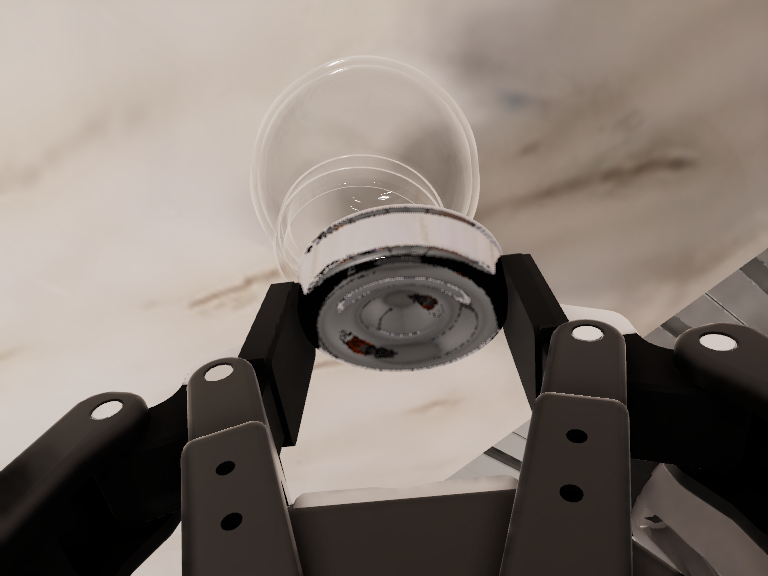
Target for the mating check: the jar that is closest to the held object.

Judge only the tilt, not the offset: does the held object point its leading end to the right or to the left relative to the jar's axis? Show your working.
Leading end at (400, 277)
10 mm back along its center line: (403, 309)
If it were straight, that would be at (402, 302)
The difference has a component of 1.5 px to the right
At about 4.09 px/mm, that's 1.5 / 4.09 = 0.4 mm
Its tail end leans asin(0.4 / 10) = 2° that way, so its leading end points to the left
So: left
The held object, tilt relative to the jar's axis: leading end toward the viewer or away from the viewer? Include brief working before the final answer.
Leading end at (400, 277)
10 mm back along its center line: (403, 309)
If it were straight, that would be at (402, 302)
The difference has a component of 8.2 px away from the viewer
At about 3.17 px/mm, that's 8.2 / 3.17 = 2.6 mm
Its tail end leans asin(2.6 / 10) = 15° that way, so its leading end points toward the viewer
So: toward
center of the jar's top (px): (361, 258)
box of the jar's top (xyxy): [275, 180, 447, 323]
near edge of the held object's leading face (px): (405, 202)
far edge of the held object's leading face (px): (397, 333)
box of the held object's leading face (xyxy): [297, 202, 503, 333]
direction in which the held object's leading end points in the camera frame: [-0.04, -0.79, 0.61]
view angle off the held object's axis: 51°
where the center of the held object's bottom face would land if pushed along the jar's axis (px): (399, 256)
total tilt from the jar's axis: 15°
